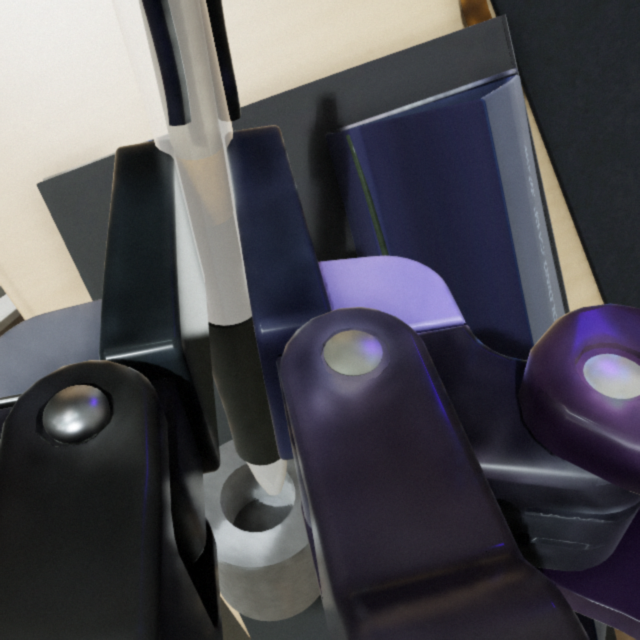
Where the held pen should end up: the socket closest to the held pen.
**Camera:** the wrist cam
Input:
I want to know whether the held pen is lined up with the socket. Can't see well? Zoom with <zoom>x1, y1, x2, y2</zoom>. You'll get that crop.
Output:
<zoom>130, 320, 370, 560</zoom>
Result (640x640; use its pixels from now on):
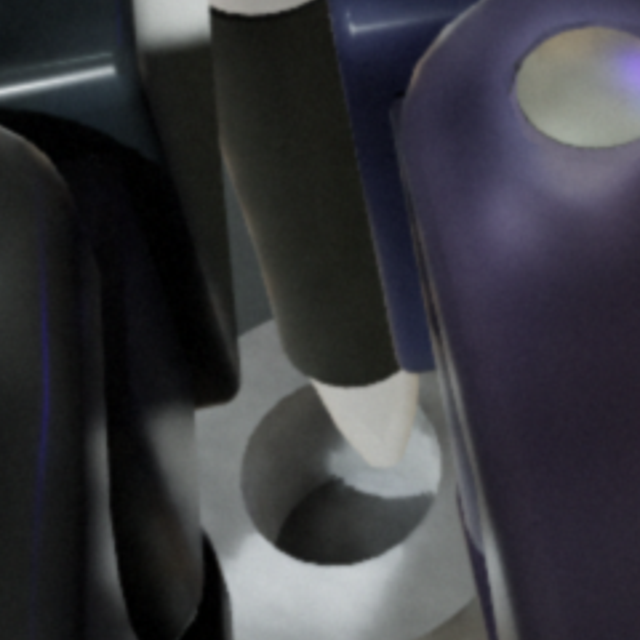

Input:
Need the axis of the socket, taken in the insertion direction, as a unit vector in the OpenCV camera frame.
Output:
[0.03, 0.64, 0.77]

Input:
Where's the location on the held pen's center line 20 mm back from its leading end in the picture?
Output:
[352, 305]

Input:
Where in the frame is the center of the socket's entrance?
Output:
[340, 467]

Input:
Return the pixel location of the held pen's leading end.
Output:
[384, 448]

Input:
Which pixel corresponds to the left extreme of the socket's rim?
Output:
[241, 493]

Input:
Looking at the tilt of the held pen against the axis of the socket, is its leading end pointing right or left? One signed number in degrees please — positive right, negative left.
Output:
0.8

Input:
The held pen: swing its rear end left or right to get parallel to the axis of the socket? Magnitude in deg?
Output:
Right, 0.8°

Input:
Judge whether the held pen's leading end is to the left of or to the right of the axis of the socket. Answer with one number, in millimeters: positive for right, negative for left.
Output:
3.8

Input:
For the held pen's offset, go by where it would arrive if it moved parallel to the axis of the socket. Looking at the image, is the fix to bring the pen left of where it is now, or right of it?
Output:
The fix is to bring it left.

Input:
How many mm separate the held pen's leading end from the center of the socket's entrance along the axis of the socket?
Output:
3.1 mm

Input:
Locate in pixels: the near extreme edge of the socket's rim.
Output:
[360, 563]

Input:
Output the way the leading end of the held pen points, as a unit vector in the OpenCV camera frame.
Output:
[0.07, 0.71, 0.70]

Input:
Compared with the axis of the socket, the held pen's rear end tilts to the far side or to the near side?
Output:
Far side

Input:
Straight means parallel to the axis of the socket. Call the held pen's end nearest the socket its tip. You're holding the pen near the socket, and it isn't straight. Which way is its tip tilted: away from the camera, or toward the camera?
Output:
toward
